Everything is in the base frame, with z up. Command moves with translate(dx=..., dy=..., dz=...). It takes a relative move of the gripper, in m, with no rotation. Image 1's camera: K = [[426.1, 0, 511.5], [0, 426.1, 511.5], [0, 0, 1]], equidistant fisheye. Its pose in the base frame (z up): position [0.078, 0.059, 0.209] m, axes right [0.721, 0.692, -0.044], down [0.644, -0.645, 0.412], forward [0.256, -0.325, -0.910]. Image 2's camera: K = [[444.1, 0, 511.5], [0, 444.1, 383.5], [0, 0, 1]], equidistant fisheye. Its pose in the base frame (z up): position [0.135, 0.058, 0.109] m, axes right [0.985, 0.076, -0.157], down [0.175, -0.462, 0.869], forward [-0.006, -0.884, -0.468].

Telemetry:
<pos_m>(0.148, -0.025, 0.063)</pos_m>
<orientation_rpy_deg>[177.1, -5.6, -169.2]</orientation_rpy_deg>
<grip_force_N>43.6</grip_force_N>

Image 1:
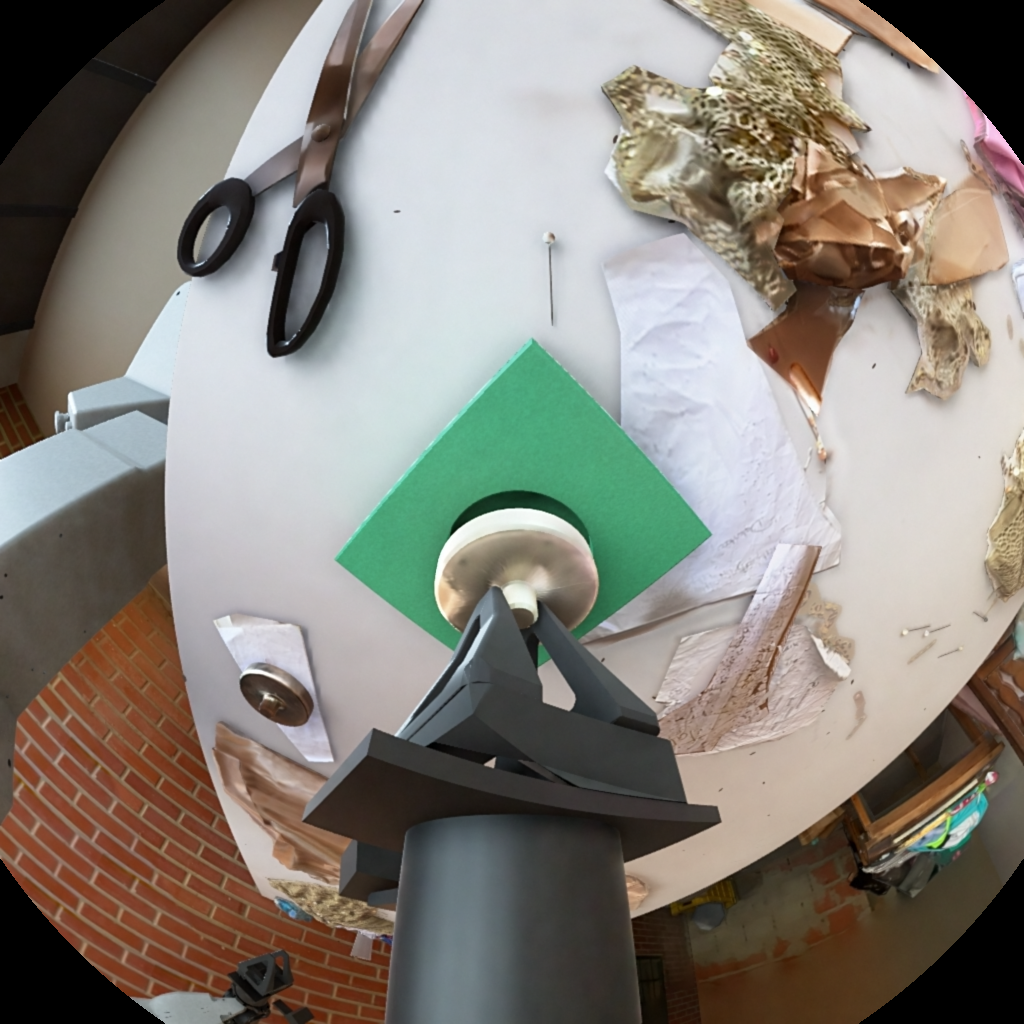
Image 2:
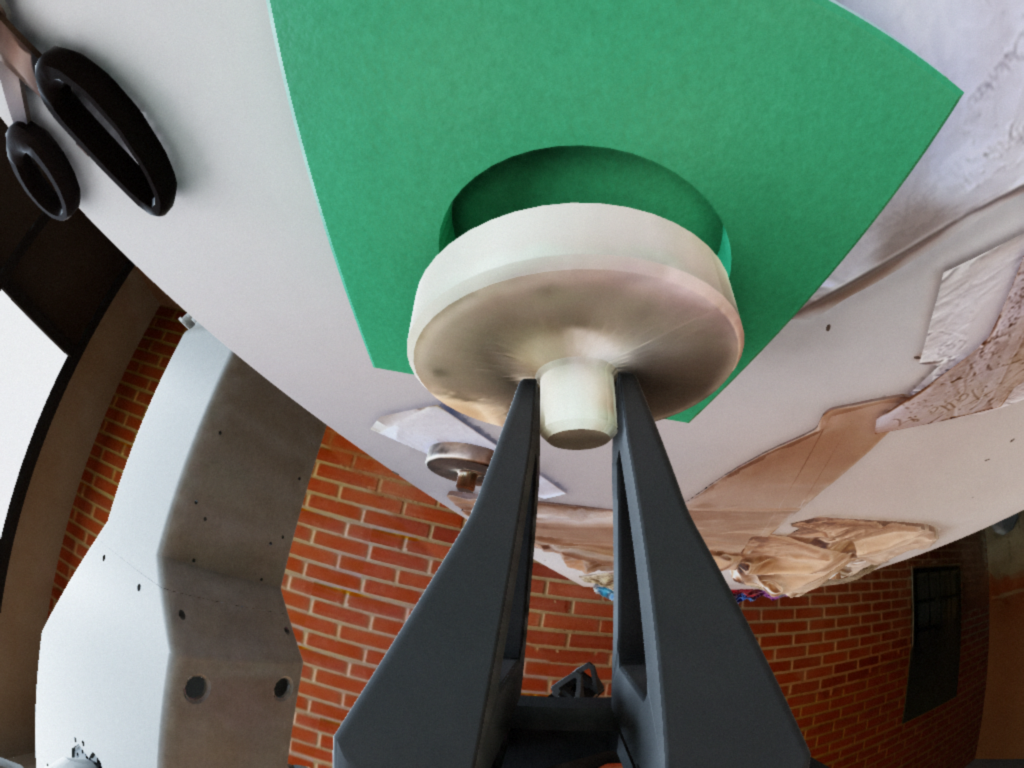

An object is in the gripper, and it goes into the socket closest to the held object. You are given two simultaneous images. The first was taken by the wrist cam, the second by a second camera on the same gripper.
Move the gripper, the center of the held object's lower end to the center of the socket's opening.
translate(dx=0.001, dy=0.000, dz=-0.015)
